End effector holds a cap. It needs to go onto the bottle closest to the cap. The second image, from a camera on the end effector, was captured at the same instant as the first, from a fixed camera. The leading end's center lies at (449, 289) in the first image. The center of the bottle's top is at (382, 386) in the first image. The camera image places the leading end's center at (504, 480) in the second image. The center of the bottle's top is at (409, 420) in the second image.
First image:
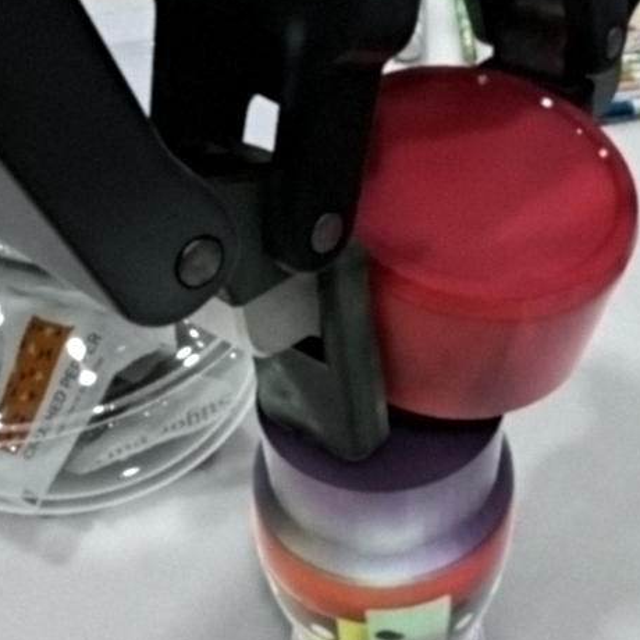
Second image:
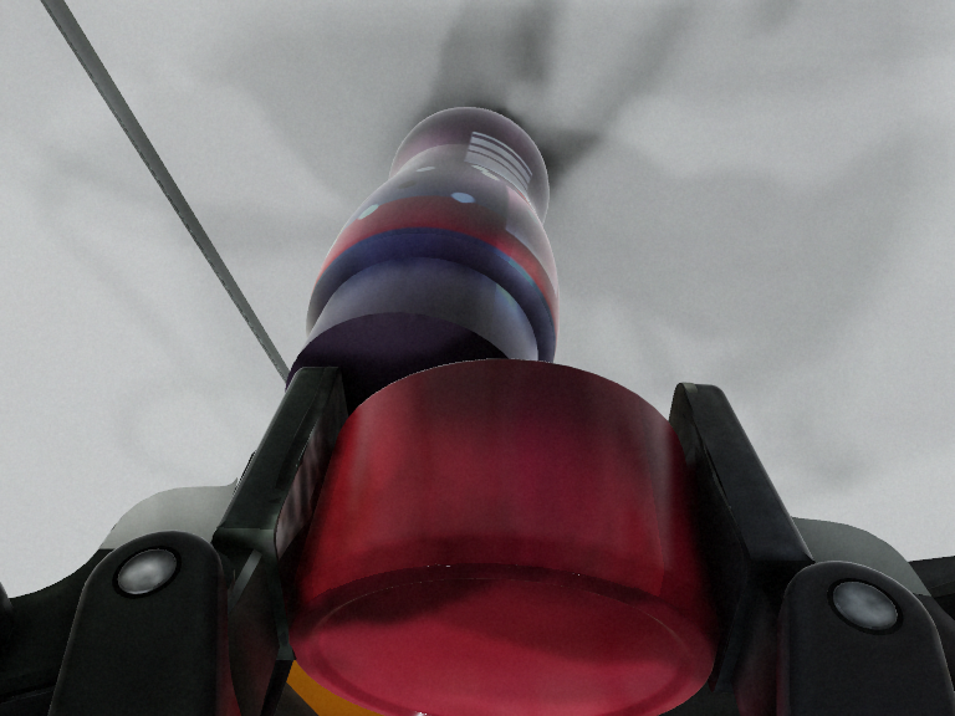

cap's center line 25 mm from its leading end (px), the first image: (476, 178)
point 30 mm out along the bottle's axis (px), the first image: (378, 250)
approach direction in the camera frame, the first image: [-0.08, 0.69, 0.72]
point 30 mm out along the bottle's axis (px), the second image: (369, 575)
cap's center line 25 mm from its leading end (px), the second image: (495, 650)
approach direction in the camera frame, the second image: [0.08, -0.57, 0.81]
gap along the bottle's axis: 11.3 mm
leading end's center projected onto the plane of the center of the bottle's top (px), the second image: (508, 430)
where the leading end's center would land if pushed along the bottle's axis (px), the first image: (447, 335)

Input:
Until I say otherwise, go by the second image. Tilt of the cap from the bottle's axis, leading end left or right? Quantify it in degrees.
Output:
left, 2 degrees

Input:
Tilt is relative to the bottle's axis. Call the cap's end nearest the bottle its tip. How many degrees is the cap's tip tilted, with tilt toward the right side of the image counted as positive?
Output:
-2°

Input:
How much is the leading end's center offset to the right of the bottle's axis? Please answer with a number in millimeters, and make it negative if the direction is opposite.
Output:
16.2

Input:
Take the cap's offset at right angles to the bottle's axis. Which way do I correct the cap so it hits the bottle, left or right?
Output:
left

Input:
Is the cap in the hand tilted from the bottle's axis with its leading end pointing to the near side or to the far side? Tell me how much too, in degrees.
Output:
near side, 8 degrees

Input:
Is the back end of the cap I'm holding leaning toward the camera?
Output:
No.

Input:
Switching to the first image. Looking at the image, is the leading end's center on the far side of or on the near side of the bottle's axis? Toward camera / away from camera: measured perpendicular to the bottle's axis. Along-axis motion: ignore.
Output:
far side

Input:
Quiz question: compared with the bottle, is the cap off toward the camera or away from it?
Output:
Away from it

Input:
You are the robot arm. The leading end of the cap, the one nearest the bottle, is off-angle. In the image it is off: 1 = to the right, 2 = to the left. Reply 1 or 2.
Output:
2

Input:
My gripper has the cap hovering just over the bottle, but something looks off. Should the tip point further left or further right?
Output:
Further right.
